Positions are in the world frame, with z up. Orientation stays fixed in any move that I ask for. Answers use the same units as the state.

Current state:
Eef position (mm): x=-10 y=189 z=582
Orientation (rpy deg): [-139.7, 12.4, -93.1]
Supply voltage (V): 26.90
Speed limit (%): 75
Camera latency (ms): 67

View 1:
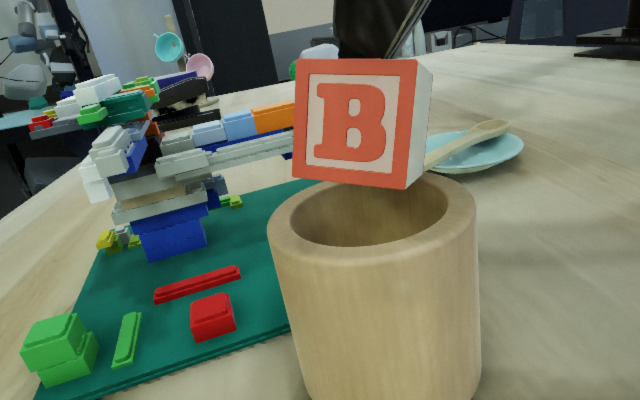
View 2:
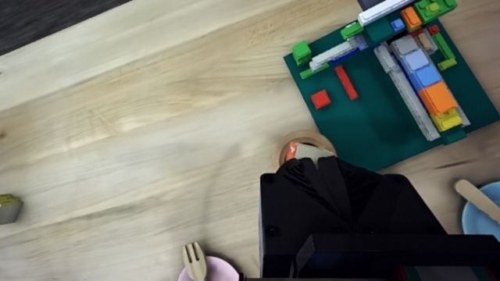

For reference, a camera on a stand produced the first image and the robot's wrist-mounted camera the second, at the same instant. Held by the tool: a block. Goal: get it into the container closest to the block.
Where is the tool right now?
x=-10 y=189 z=582
